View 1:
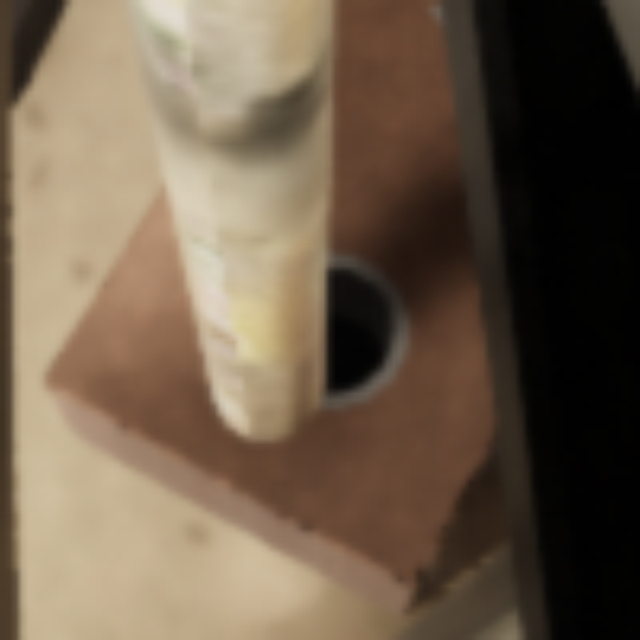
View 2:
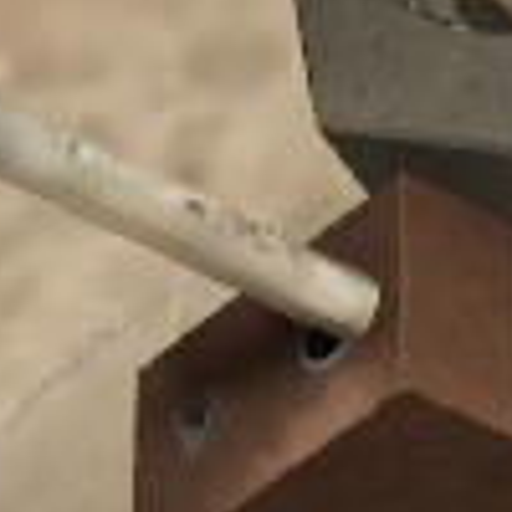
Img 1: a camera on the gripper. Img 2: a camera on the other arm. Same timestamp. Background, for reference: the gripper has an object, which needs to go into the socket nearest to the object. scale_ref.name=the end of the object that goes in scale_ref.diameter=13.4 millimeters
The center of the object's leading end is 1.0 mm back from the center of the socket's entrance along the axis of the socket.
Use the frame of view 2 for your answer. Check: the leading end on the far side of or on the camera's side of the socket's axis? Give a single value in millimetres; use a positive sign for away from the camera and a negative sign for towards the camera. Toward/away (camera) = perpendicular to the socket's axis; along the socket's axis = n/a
-9
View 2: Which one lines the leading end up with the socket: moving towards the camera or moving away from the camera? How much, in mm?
away, 9 mm
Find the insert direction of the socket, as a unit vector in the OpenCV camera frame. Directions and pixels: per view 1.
[-0.01, 0.42, 0.91]
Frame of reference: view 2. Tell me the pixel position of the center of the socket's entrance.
(329, 323)
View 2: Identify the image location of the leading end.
(357, 309)
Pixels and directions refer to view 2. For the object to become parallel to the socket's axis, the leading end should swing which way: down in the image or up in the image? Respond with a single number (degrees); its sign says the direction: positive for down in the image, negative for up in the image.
-1
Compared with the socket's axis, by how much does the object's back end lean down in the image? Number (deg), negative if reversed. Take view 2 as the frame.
-1
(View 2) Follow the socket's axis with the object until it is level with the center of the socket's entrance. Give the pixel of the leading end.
(360, 311)
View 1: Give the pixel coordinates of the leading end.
(268, 386)
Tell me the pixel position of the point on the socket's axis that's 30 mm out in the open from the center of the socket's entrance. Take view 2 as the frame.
(212, 269)
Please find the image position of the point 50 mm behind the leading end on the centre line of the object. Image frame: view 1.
(259, 269)
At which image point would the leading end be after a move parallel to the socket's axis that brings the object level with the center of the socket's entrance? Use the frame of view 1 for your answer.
(268, 388)
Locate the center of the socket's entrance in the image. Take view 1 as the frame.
(327, 329)
